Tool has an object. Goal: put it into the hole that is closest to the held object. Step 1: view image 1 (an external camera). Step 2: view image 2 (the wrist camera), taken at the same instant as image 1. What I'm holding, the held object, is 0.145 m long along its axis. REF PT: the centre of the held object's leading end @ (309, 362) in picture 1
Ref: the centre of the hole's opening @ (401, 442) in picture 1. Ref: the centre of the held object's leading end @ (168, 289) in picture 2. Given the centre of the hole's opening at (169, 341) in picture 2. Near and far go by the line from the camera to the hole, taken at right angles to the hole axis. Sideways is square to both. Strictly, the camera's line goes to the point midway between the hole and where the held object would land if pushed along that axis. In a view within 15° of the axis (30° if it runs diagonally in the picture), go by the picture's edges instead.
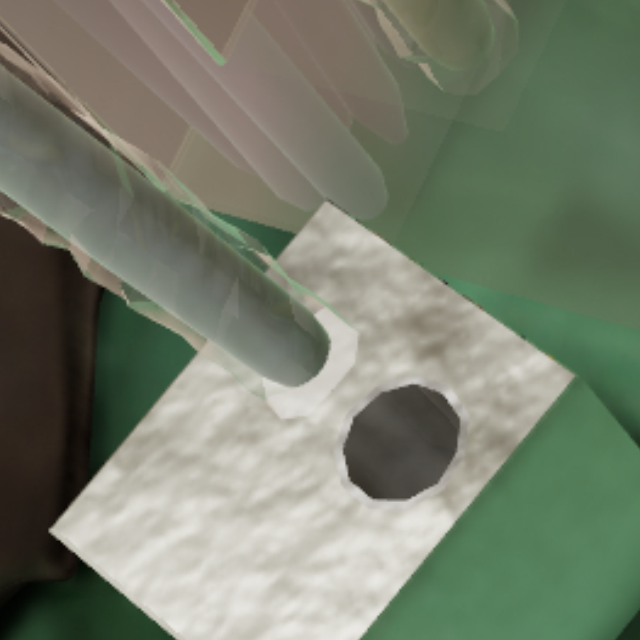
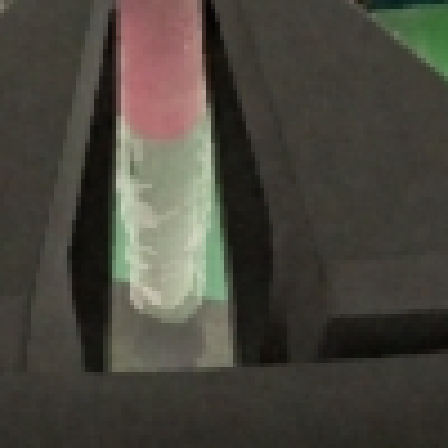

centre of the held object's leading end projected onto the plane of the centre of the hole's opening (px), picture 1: (384, 436)
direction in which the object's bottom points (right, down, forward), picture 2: [0.05, 0.61, 0.79]
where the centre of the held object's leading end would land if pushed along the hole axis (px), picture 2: (169, 351)
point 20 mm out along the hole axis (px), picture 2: (168, 290)
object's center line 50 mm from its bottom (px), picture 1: (43, 161)
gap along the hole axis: 24 mm
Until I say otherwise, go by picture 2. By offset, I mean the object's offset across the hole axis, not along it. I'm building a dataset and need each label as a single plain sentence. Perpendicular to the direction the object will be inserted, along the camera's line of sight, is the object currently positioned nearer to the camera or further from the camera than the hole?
It is positioned nearer to the camera.
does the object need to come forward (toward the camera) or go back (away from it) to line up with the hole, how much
back, 3 mm
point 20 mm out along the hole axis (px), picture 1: (341, 382)
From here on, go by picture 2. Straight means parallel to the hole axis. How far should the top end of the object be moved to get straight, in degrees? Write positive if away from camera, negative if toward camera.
+17°
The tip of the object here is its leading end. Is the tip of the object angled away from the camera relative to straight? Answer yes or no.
yes
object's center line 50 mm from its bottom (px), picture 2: (165, 189)
